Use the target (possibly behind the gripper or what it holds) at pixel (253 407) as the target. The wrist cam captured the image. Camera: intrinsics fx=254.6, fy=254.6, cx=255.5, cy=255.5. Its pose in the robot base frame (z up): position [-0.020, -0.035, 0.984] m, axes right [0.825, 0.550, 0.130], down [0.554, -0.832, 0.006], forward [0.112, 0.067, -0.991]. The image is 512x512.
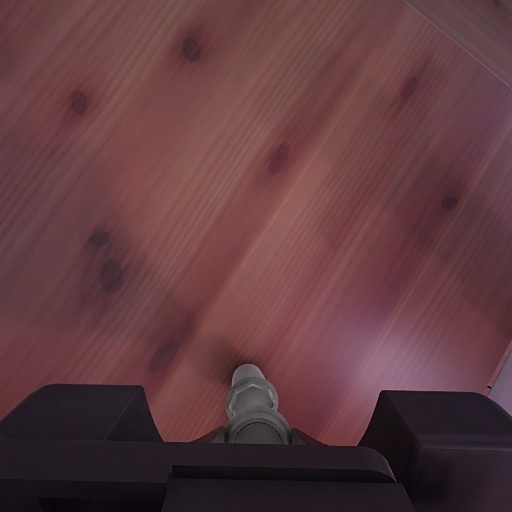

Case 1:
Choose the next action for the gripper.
Swing the gripped part's back end 7° right and 7° away from the camera, pivoting on its leading end. Move the gripped part 0.9 mm right and 2.2 mm away from the camera. Then guide it straight on.
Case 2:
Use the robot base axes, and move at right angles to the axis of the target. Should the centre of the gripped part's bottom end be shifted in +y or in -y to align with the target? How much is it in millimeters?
-y, 0.9 mm
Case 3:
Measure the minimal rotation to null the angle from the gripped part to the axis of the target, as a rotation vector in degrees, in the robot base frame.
[0, 9, 0]
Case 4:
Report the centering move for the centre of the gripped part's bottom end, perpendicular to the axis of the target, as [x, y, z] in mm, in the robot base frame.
[2.1, -0.9, 0.0]
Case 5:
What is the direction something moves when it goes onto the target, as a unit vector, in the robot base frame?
[0.00, 0.00, -1.00]
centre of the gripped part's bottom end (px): (258, 440)
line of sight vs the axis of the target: 32°
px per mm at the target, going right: 1.6
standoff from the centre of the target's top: 32.8 mm
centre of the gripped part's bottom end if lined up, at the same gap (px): (260, 444)
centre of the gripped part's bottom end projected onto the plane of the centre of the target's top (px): (251, 404)
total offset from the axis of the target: 2.3 mm
